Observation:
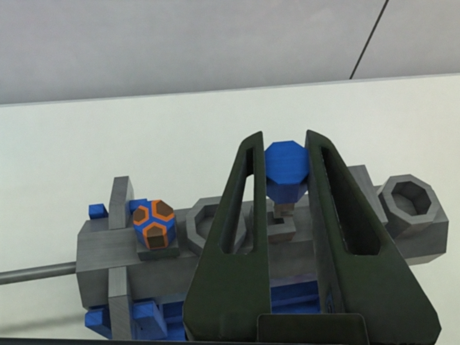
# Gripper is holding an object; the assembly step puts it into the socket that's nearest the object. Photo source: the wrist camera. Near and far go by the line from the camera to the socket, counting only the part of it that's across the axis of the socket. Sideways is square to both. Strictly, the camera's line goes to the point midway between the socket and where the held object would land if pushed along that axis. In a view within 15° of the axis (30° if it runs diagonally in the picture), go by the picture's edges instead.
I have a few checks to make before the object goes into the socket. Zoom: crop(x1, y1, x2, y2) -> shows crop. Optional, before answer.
crop(230, 160, 330, 260)
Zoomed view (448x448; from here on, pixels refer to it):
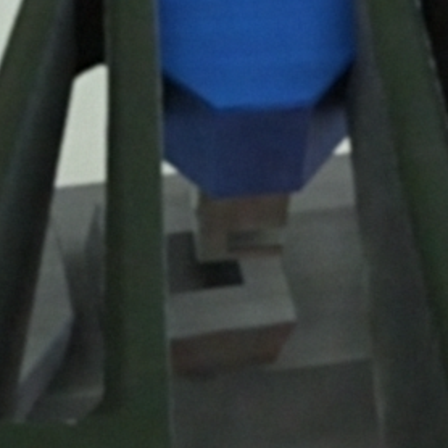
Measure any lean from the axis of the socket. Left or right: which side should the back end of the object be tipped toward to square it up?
Right
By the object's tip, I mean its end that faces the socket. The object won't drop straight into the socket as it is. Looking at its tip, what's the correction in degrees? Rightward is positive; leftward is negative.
-8°
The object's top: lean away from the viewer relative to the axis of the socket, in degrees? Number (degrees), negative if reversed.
-6
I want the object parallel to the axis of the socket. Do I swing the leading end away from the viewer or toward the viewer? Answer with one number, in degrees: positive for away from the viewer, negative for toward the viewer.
-6
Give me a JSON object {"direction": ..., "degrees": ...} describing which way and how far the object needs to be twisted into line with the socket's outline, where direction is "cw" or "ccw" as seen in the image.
{"direction": "ccw", "degrees": 7}
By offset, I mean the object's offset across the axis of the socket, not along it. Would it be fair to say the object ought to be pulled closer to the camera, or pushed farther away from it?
pushed
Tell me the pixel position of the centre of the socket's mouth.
[196, 260]
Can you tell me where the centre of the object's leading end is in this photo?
[236, 230]
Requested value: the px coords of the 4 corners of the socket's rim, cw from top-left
[147, 235], [230, 225], [245, 285], [161, 296]
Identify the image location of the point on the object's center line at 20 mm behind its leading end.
[242, 139]
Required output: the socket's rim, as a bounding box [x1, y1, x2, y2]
[147, 225, 245, 296]
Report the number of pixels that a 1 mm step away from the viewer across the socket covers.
8.8
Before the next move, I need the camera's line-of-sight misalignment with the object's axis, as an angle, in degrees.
22
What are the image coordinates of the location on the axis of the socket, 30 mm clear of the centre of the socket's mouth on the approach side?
[253, 120]
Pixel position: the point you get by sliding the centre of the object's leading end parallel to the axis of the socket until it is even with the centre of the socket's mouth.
[210, 289]
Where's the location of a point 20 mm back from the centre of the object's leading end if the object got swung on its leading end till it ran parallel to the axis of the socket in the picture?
[281, 129]
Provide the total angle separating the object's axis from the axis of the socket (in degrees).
10
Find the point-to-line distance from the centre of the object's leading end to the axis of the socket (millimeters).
3.4
